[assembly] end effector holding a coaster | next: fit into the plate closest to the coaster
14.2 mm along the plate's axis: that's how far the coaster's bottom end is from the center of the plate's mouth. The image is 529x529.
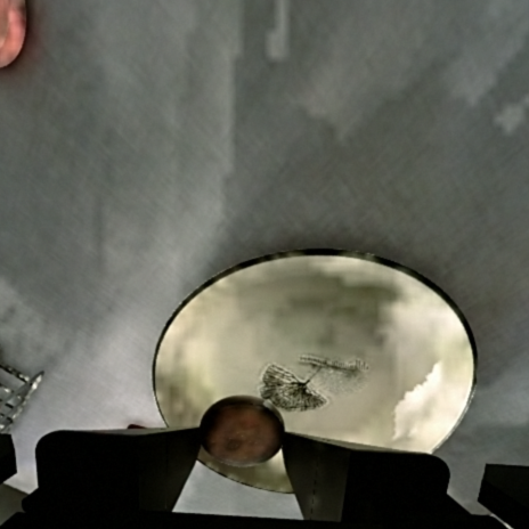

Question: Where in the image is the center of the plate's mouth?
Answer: [299, 411]

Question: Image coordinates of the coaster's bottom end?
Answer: [242, 427]

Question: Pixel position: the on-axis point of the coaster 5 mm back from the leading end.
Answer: [242, 433]

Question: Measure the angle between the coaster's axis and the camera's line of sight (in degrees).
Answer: 40°

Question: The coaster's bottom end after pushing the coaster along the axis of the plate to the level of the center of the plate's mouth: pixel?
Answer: [244, 409]

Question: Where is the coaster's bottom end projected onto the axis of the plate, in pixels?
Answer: [301, 429]

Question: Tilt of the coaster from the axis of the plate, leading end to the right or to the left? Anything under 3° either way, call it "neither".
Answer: left

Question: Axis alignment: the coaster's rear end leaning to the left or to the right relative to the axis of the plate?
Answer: right

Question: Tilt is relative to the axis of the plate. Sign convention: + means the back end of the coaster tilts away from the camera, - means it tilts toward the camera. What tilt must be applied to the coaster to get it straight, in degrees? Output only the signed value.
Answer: +7

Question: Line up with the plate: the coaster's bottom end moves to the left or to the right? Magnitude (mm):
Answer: right, 32.6 mm

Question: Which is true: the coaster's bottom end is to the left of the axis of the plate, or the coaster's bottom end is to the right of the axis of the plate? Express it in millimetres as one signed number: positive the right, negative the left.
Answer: -32.6
